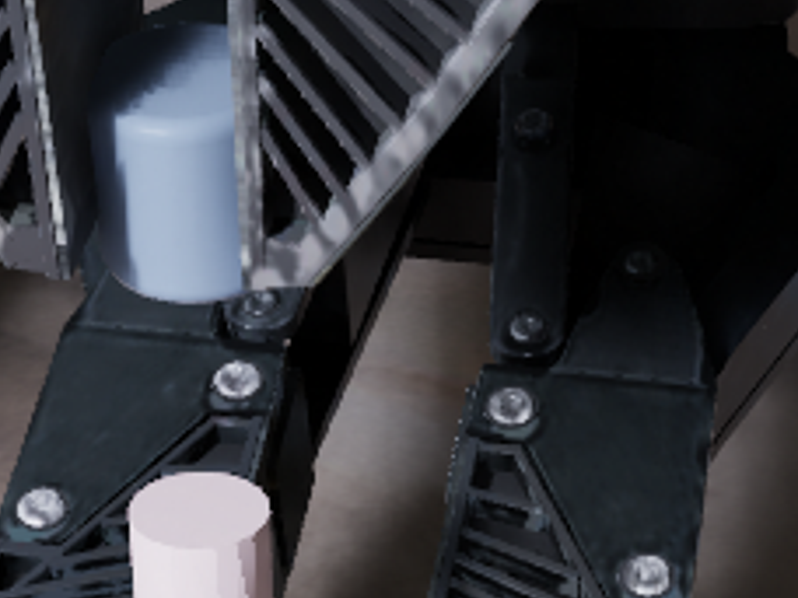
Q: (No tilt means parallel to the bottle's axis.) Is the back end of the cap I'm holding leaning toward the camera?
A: Yes.

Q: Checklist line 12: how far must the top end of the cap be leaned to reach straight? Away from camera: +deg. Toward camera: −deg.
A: 8.3°

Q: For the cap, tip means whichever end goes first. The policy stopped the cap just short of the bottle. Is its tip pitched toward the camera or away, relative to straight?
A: Its tip is pitched away from the camera.

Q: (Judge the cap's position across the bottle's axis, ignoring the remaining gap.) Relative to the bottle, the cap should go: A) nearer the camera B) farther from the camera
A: A

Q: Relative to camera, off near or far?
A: Far

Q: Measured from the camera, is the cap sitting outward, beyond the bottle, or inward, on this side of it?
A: Outward

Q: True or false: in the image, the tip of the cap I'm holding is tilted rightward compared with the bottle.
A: True

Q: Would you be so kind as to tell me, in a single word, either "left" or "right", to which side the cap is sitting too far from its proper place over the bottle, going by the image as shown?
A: right
